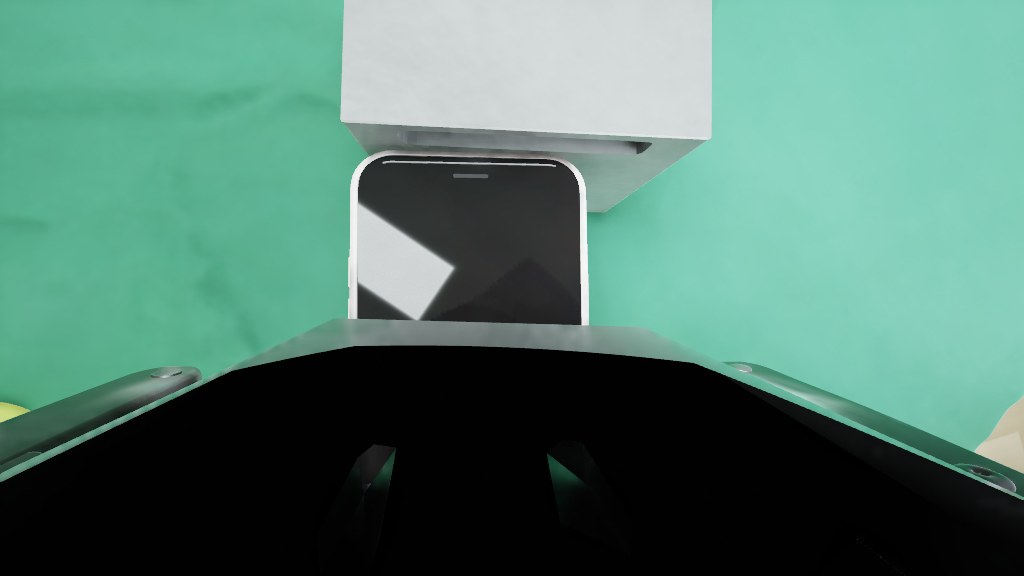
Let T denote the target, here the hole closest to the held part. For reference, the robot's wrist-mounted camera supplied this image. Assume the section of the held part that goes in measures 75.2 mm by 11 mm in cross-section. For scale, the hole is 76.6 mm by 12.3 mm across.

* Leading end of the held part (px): (471, 155)
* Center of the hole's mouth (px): (525, 143)
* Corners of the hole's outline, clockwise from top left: (396, 129), (654, 142), (639, 155), (403, 145)
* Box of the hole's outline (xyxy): [396, 129, 654, 155]
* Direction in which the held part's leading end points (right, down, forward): [0.00, -1.00, 0.04]
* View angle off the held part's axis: 71°
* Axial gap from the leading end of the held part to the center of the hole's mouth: 1.2 mm
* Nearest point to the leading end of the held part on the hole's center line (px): (525, 147)
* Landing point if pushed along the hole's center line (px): (471, 152)
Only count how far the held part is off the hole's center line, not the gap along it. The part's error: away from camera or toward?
Away from the camera.
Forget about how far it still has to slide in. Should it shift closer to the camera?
Yes
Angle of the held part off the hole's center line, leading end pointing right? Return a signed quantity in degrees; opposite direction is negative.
-1
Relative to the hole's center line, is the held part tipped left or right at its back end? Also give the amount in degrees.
1° right
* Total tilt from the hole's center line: 1°
